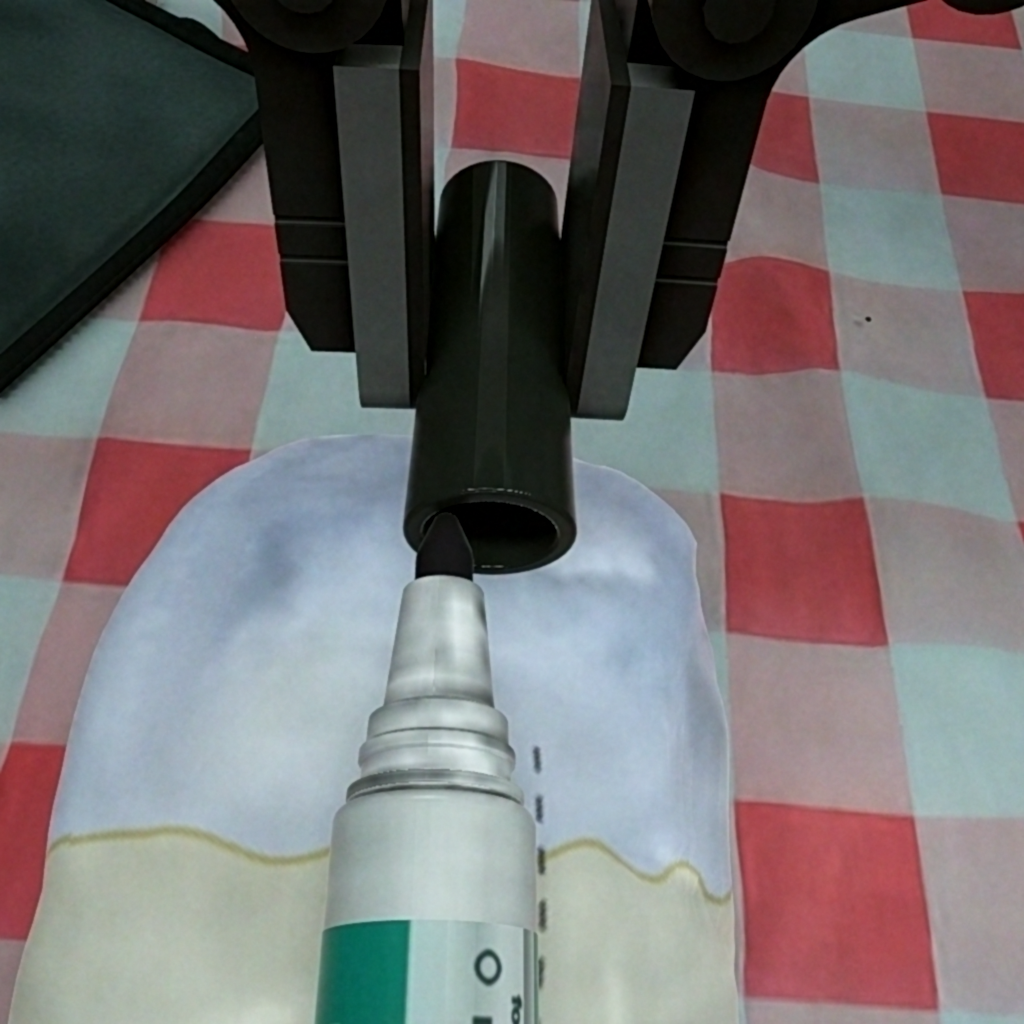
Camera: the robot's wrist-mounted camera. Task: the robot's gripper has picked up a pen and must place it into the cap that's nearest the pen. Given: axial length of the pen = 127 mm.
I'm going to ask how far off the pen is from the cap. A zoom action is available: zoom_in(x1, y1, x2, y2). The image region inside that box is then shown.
zoom_in(250, 400, 670, 820)
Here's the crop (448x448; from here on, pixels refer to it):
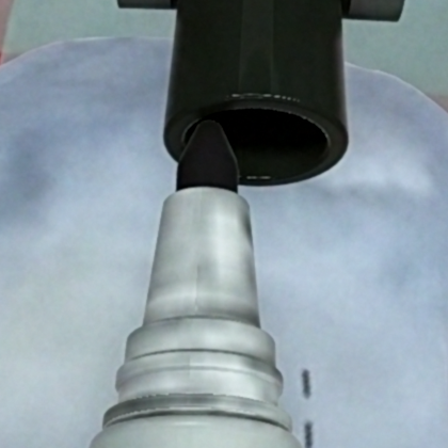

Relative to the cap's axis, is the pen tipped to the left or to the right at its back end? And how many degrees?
right, 1°

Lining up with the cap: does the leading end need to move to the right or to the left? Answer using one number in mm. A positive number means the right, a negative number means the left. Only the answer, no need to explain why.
4

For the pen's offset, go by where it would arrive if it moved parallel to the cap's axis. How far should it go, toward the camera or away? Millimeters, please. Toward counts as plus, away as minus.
-4 mm

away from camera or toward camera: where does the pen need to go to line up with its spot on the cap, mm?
away from camera, 4 mm
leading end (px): (209, 124)
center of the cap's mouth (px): (255, 146)
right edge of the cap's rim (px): (328, 148)
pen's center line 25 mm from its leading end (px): (198, 420)
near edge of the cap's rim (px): (258, 109)
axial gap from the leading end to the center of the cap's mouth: 0 mm
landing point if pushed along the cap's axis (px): (209, 122)
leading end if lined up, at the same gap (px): (255, 148)
